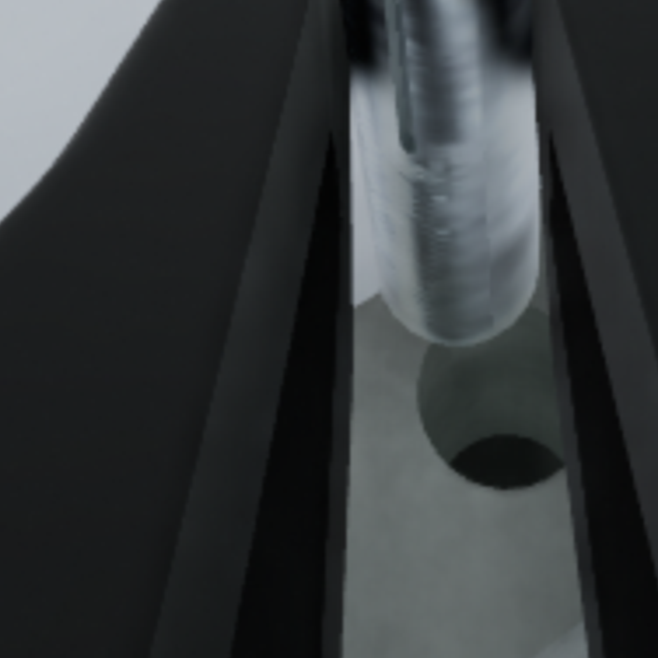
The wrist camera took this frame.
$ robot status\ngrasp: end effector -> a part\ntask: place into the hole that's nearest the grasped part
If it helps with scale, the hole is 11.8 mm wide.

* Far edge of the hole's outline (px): [500, 300]
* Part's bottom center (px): [457, 259]
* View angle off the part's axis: 21°
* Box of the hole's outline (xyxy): [417, 300, 593, 489]
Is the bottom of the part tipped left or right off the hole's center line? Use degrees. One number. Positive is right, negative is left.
0
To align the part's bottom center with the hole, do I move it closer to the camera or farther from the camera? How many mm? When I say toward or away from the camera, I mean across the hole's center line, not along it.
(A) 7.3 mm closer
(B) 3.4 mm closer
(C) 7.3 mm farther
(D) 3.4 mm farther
B
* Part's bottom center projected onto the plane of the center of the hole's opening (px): [462, 340]
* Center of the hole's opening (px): [505, 392]
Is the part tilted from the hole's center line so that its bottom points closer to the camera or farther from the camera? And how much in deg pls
0°
